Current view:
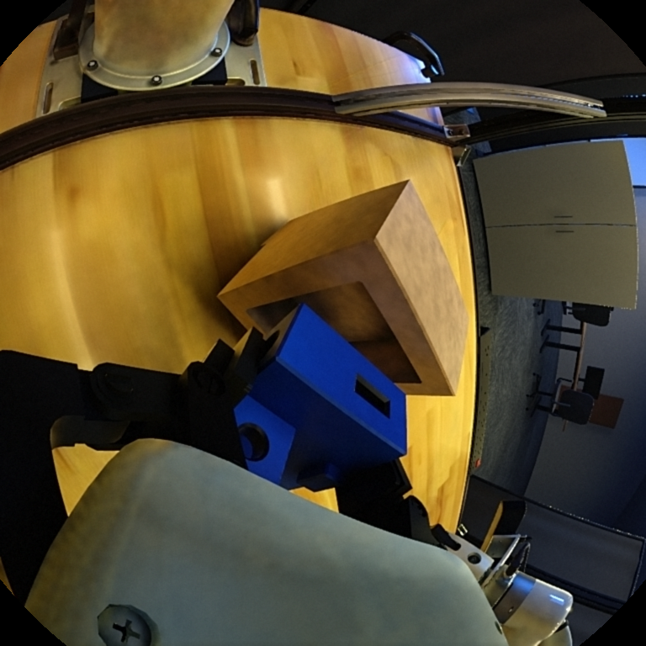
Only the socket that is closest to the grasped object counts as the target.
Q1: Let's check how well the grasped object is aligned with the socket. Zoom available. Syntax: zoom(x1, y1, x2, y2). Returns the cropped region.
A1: zoom(190, 230, 520, 560)
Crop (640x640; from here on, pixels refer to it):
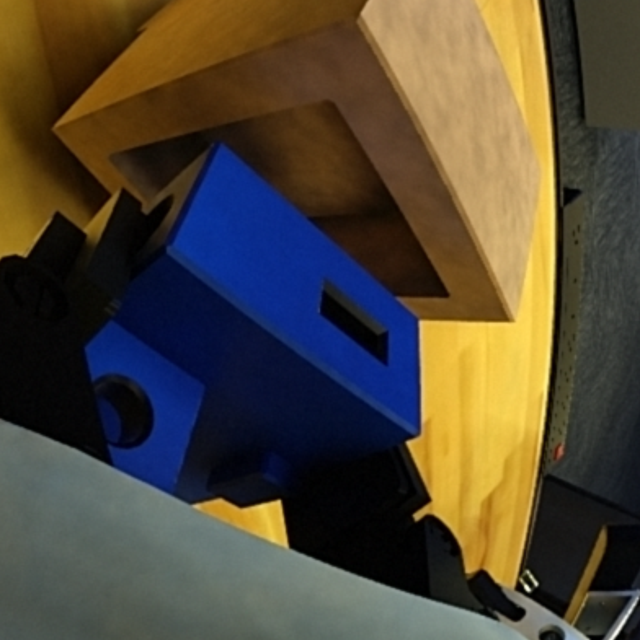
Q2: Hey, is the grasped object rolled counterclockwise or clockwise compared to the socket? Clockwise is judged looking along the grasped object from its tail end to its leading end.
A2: counterclockwise
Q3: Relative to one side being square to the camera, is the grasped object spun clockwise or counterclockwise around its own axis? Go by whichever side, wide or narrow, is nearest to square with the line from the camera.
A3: clockwise
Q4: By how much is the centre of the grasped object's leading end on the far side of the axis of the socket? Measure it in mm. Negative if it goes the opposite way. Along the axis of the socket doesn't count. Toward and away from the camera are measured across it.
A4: 1
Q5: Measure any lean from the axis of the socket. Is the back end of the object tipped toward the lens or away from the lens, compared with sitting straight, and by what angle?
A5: Toward the lens, 21.5°
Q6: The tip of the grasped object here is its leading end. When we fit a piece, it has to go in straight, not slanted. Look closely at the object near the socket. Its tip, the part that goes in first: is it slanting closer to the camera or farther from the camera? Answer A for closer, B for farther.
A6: B
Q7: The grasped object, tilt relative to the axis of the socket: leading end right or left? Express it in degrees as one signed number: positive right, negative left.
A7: -8.4
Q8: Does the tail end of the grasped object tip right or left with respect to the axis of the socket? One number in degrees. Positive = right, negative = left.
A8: 8.4
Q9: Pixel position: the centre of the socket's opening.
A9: (266, 223)
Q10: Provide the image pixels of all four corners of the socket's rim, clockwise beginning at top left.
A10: (104, 155), (331, 97), (451, 297), (231, 290)
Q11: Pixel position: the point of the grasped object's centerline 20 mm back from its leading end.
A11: (190, 379)
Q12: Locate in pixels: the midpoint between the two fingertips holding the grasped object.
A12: (215, 331)
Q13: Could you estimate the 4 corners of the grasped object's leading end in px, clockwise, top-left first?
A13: (43, 302), (218, 136), (421, 318), (209, 418)
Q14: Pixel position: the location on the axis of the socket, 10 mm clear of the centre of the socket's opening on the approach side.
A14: (250, 252)
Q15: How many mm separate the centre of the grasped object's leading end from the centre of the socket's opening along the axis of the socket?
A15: 30 mm
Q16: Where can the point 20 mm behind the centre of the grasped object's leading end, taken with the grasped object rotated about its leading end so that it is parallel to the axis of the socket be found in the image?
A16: (172, 384)
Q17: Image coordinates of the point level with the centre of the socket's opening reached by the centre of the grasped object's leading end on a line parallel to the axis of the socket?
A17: (263, 223)
